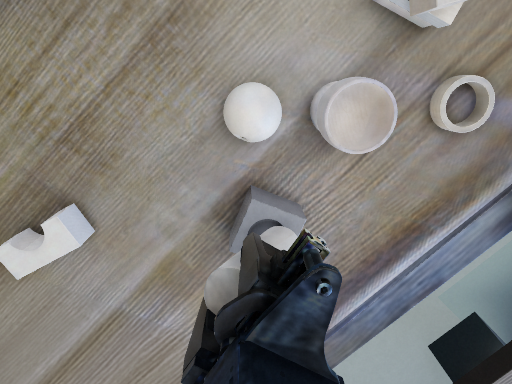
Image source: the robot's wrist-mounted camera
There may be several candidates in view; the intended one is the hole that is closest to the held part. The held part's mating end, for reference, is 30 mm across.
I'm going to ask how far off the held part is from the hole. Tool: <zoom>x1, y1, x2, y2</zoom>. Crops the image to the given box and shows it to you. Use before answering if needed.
<zoom>200, 180, 400, 380</zoom>
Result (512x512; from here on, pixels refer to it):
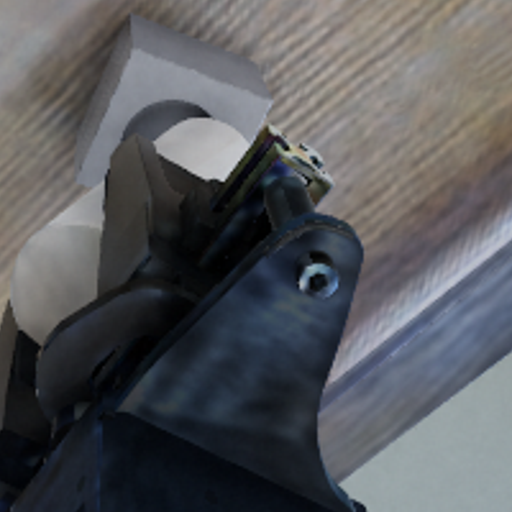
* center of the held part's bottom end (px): (204, 170)
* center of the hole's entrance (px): (171, 146)
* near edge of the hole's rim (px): (162, 100)
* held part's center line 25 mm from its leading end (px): (181, 196)
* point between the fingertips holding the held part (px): (114, 238)
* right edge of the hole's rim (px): (221, 136)
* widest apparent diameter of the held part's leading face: 109 px
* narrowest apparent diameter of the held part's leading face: 100 px
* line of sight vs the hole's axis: 27 degrees
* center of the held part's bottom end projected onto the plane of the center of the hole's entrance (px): (196, 135)
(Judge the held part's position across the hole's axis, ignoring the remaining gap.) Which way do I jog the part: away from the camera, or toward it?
away
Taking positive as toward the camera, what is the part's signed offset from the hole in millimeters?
+2 mm
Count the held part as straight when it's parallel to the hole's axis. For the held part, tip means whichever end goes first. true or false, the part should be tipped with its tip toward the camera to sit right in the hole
true
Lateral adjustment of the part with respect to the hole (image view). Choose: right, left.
Left
